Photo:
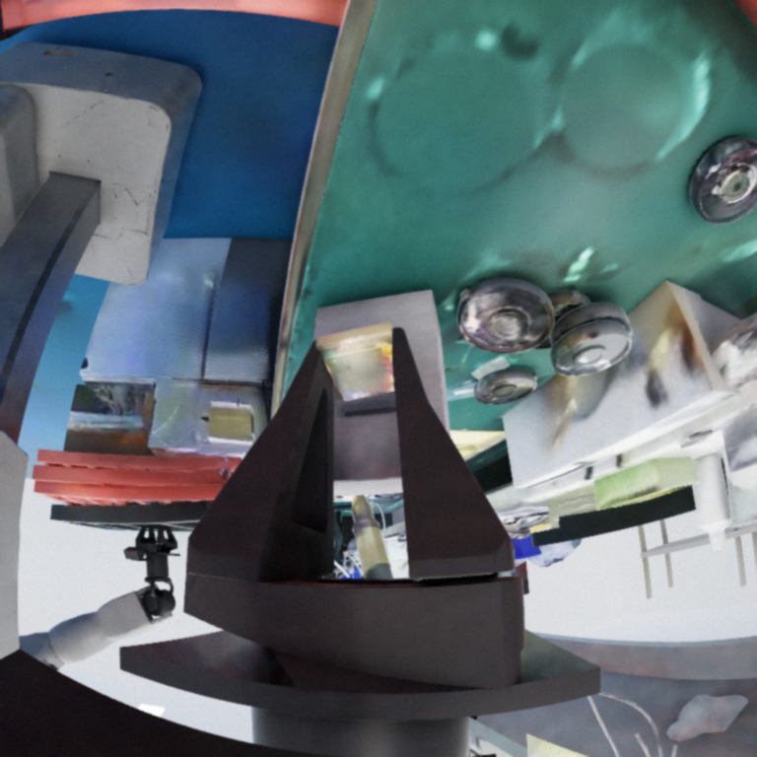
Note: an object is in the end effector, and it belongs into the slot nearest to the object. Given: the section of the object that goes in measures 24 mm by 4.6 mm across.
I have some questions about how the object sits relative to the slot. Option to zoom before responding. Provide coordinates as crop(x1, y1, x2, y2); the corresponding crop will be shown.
crop(320, 290, 470, 440)
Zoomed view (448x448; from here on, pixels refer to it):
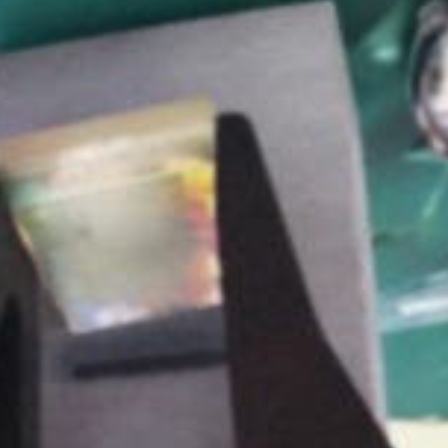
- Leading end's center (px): [162, 303]
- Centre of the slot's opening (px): [138, 346]
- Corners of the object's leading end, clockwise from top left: [69, 307], [254, 269], [259, 299], [71, 337]
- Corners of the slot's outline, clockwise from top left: [40, 329], [239, 307], [242, 363], [39, 384]
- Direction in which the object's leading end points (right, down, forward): [0.19, 0.55, 0.81]
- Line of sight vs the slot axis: 27°

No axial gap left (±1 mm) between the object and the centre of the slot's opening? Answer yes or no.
No
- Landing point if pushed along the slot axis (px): [175, 323]

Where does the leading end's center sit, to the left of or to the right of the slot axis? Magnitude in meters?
0.005 m right

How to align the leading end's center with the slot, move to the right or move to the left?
Left

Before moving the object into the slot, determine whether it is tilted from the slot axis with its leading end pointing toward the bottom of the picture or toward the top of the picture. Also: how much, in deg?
8° down

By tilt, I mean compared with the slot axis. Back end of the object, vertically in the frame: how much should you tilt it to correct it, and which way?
8°, down

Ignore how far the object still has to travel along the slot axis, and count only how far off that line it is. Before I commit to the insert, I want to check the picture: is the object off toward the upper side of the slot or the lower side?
It's off toward the upper side in the picture.

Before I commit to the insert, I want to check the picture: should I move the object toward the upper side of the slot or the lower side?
Move it toward the lower side in the picture.

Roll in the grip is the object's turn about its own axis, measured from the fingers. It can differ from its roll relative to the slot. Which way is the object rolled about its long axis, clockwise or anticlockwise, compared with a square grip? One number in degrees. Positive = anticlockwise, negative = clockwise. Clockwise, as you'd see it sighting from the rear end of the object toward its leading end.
+7

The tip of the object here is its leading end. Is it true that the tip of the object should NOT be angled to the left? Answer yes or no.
yes

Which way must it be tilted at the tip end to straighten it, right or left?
right

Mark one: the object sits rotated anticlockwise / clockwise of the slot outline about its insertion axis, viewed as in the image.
anticlockwise
